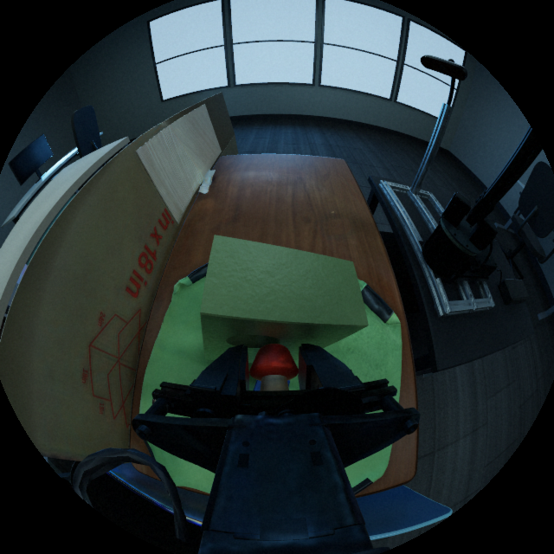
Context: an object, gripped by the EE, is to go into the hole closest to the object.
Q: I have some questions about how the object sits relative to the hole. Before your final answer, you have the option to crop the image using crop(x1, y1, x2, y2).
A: crop(220, 300, 370, 450)
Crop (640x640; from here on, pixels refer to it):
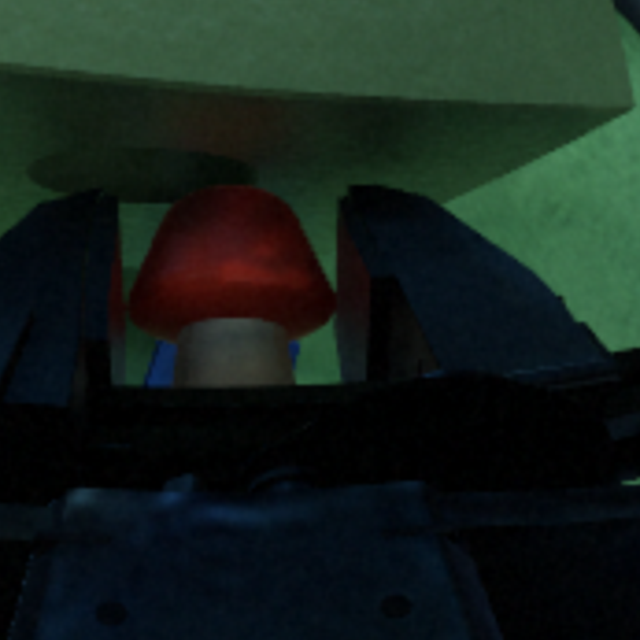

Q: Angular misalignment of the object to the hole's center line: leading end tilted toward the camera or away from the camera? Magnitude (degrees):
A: away, 15°

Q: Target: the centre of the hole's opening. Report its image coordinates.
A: (142, 179)

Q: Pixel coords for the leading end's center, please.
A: (229, 201)

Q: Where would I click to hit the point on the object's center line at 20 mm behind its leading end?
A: (232, 342)

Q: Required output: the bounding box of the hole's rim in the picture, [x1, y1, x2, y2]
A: [25, 147, 260, 203]

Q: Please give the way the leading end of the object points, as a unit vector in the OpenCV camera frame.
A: [-0.03, -0.68, 0.73]

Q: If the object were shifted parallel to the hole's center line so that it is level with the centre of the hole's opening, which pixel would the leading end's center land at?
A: (228, 178)

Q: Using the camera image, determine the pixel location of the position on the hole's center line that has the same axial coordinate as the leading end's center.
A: (142, 202)
